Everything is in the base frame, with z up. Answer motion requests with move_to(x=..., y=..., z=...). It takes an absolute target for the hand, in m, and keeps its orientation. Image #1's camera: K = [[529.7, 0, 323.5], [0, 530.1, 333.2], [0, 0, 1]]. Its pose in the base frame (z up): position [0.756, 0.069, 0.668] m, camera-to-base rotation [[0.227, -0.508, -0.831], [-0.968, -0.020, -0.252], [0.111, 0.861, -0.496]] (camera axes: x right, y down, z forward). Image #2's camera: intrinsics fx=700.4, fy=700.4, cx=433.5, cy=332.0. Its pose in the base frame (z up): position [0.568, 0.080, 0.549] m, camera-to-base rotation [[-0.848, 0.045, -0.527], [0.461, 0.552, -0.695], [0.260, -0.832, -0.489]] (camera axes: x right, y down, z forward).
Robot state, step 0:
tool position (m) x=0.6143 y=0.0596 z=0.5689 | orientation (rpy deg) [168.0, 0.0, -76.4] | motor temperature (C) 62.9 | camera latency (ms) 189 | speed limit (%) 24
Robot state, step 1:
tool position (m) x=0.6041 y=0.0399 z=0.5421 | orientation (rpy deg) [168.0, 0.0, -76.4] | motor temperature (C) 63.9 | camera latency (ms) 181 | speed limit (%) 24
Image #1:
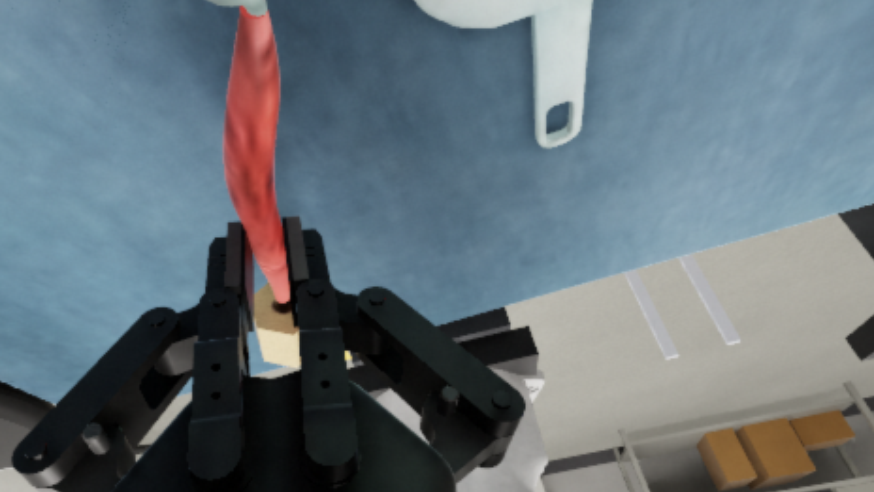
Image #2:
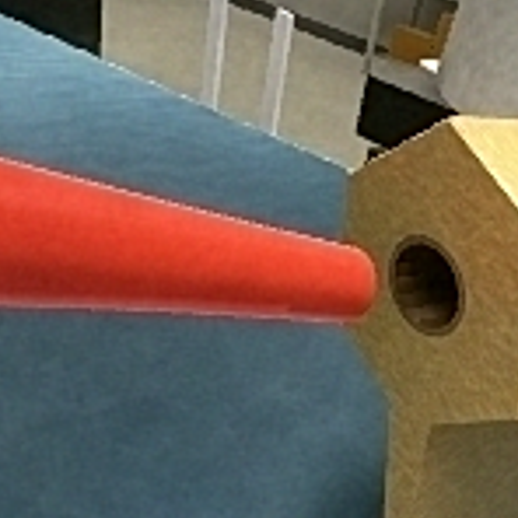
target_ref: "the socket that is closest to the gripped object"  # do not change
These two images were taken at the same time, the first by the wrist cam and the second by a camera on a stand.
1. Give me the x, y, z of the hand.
x=0.6041 y=0.0399 z=0.5421
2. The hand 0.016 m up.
move_to(x=0.6041, y=0.0399, z=0.5581)
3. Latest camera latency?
181 ms
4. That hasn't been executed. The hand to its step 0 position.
move_to(x=0.6143, y=0.0596, z=0.5689)
